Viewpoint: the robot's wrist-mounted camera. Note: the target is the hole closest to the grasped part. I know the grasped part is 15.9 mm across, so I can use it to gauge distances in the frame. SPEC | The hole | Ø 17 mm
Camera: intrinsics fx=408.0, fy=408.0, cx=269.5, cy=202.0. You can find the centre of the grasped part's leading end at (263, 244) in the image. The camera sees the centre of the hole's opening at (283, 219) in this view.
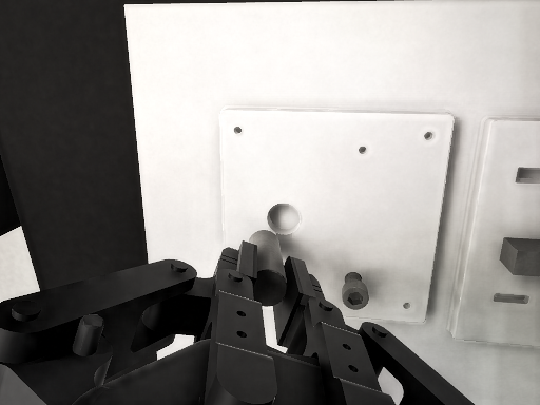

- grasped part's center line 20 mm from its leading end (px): (264, 259)
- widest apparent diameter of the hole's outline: 33 px
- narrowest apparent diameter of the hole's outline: 31 px
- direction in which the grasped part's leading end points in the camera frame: [-0.04, -0.25, 0.97]
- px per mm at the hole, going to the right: 1.9
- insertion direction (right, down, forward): [0.14, -0.31, 0.94]
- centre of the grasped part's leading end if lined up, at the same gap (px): (281, 225)
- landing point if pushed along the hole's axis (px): (266, 237)

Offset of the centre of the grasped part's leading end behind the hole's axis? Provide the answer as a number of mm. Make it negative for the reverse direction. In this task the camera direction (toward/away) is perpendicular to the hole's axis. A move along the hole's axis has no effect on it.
13.0

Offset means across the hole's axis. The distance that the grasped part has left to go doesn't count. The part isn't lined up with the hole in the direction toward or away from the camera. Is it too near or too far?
Too far

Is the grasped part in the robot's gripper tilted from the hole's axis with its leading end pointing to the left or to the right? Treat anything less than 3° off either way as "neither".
left

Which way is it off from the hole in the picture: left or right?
Left

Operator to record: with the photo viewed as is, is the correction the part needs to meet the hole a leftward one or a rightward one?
Rightward

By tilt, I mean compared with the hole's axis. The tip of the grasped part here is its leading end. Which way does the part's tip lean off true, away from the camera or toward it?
Away

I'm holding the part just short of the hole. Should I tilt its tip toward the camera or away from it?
Toward the camera.
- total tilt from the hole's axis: 11°
